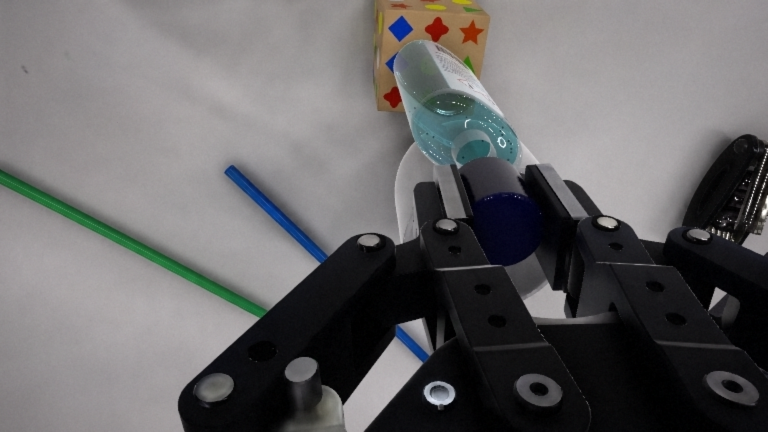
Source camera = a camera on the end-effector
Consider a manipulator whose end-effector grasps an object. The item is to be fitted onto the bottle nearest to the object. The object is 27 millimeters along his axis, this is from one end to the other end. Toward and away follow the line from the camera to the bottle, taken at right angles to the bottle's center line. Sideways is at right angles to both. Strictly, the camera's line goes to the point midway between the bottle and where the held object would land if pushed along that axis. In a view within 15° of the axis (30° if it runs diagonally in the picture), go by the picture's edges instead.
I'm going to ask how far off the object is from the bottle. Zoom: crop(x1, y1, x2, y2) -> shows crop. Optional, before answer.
crop(370, 50, 580, 260)
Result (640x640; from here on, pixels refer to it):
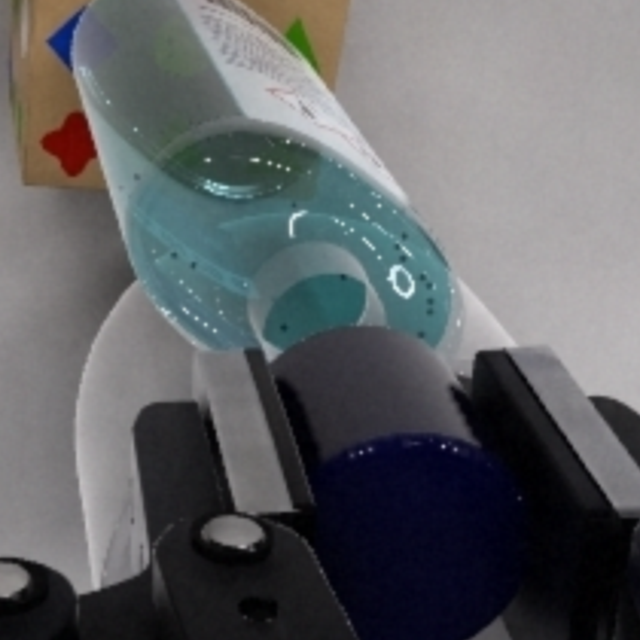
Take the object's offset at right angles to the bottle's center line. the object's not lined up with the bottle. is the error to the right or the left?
to the left
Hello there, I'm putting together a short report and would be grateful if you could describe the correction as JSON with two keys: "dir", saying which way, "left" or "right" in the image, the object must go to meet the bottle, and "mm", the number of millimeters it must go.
{"dir": "right", "mm": 2.5}
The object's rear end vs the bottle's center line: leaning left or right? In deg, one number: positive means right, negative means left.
-1.8
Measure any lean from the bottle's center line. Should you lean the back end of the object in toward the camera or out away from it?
away
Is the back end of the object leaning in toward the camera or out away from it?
toward
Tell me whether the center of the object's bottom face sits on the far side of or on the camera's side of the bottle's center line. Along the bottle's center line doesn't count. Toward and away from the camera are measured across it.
camera's side
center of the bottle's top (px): (309, 299)
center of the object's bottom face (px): (349, 428)
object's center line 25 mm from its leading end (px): (400, 548)
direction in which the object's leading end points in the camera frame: [-0.02, -0.49, 0.87]
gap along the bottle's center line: 37.3 mm
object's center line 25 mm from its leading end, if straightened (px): (413, 556)
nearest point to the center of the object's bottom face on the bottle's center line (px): (384, 442)
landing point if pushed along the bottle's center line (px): (279, 285)
